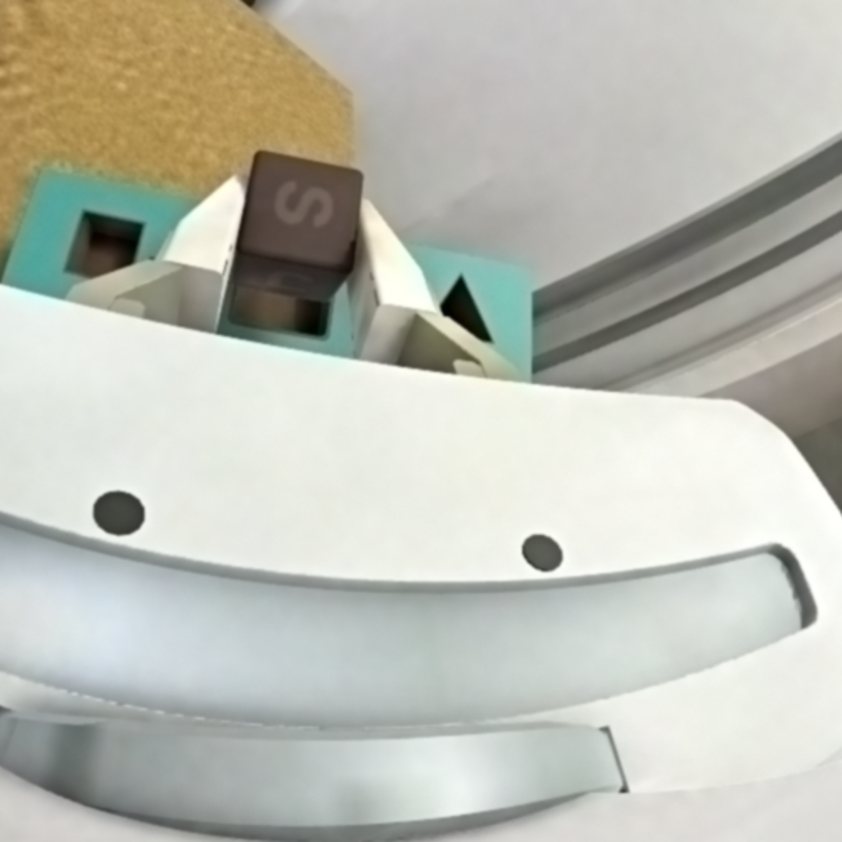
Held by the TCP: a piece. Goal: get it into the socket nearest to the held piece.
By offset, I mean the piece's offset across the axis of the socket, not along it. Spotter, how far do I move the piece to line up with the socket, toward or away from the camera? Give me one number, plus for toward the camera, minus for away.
+2 mm
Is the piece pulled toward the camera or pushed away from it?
pushed
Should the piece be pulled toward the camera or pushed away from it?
pulled
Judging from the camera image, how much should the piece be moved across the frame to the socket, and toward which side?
4 mm toward the right
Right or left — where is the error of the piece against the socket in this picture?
Left
